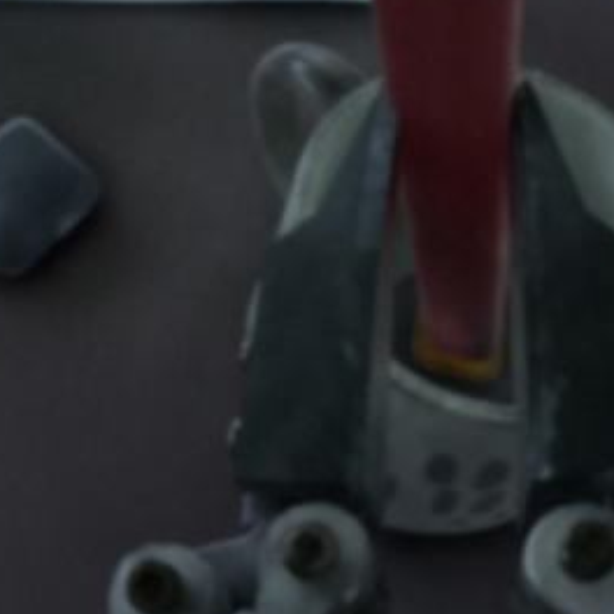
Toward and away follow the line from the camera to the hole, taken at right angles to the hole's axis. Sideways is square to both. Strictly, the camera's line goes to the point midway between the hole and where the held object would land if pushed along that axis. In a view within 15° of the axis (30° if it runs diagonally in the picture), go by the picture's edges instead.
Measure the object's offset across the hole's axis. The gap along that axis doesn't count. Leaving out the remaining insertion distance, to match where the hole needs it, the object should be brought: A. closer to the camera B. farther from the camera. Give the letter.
B
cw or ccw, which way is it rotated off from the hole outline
cw
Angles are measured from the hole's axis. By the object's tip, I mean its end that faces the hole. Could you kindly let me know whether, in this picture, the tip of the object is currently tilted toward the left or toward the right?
The tip is tilted toward the right.
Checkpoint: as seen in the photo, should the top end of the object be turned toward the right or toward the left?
right
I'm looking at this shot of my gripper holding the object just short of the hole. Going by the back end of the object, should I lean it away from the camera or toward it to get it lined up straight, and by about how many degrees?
Away from the camera, 13°
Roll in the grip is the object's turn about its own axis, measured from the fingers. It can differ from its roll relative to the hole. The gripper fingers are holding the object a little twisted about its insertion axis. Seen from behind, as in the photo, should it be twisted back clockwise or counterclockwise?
Counterclockwise
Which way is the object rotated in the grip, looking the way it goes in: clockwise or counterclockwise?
clockwise
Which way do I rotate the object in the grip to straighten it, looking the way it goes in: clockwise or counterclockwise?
counterclockwise
